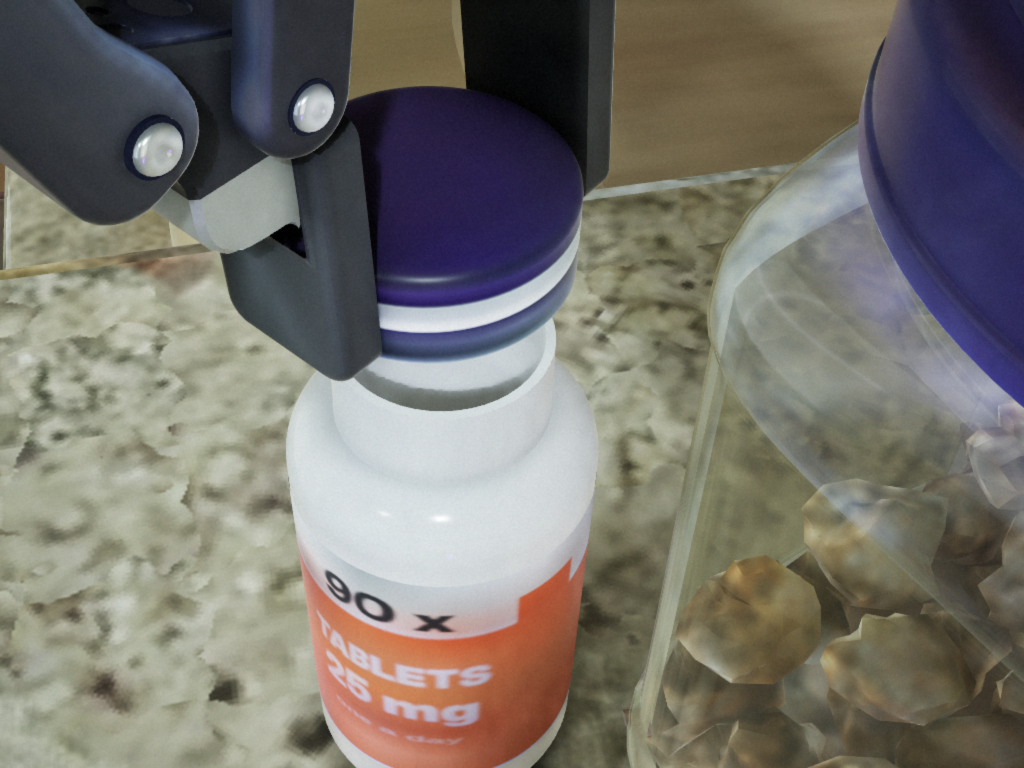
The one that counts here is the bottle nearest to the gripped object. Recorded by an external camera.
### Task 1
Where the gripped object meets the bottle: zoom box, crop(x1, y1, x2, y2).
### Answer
crop(260, 40, 720, 500)
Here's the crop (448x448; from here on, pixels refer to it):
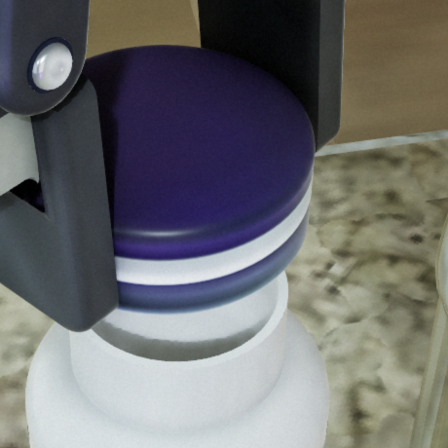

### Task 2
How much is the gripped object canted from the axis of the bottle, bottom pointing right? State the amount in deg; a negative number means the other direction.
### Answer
0

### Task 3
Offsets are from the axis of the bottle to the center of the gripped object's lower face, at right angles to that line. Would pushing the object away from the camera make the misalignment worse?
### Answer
No

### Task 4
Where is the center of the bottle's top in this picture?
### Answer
[177, 286]

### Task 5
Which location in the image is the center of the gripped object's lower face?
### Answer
[165, 212]

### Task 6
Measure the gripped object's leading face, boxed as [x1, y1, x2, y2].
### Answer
[20, 122, 307, 317]

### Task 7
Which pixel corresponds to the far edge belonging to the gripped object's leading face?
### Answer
[164, 122]

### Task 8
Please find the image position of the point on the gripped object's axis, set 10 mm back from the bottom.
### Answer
[163, 157]

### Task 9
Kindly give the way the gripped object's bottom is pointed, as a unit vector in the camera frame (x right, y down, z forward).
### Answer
[-0.02, 0.67, 0.74]

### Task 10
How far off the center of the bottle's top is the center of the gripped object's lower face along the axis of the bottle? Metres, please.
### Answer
0.0190 m

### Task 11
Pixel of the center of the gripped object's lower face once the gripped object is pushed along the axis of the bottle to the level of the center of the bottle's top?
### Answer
[167, 308]

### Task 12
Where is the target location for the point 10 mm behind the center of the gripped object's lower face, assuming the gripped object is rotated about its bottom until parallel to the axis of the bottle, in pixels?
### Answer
[164, 156]
